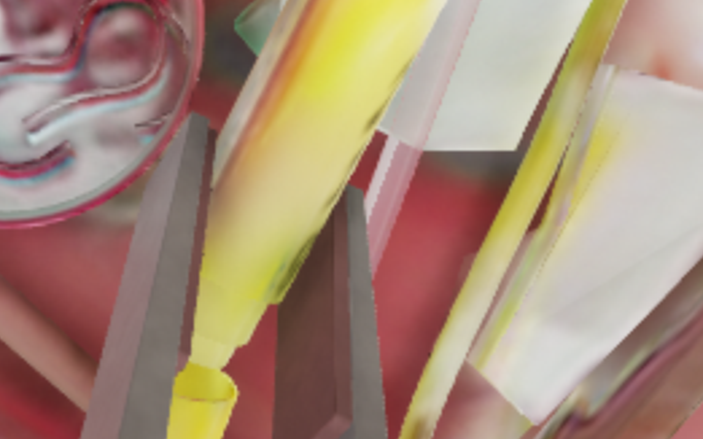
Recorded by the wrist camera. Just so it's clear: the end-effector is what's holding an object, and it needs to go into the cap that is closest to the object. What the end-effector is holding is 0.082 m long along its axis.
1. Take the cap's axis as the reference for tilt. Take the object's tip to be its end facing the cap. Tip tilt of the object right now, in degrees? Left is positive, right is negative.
+8°

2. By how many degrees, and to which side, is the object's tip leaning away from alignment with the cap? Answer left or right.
8 degrees, left

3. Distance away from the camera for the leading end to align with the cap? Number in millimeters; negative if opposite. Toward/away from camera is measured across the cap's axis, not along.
0.3

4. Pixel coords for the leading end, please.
[186, 342]

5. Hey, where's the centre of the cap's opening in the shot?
[178, 373]

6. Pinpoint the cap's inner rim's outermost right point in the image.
[230, 392]

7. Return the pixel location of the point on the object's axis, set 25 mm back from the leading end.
[246, 229]

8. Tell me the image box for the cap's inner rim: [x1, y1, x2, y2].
[127, 347, 229, 400]

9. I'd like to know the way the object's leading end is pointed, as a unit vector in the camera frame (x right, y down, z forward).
[-0.43, 0.86, 0.29]

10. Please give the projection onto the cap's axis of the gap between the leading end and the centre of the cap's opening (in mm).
6.5 mm

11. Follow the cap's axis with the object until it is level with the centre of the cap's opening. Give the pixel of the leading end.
[175, 372]
